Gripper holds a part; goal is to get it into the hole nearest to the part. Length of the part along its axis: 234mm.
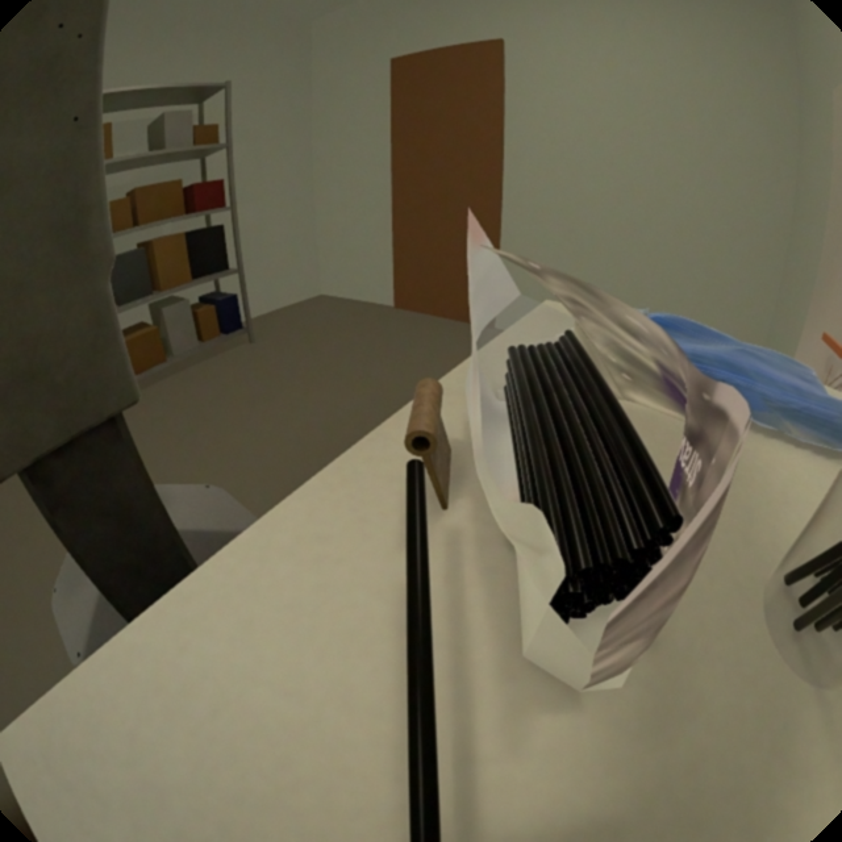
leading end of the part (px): (415, 465)
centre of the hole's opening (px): (420, 443)
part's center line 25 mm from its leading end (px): (416, 506)
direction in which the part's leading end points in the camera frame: [-0.03, -0.61, 0.79]
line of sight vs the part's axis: 44 degrees
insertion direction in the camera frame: [0.09, -0.54, 0.84]
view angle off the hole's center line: 36 degrees
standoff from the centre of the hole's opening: 24.1 mm
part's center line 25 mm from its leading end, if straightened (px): (409, 502)
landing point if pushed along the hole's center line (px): (420, 436)

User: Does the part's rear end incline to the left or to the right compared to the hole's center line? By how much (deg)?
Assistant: 8 degrees right

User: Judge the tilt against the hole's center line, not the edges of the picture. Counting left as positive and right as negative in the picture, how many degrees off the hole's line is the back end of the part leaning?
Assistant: -8°

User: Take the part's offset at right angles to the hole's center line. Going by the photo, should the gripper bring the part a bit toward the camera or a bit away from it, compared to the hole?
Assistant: A bit away from the camera, 4.8 mm.

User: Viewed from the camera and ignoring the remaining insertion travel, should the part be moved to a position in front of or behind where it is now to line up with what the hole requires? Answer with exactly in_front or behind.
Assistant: behind

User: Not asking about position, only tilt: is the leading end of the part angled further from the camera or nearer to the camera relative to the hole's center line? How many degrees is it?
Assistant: 4 degrees nearer
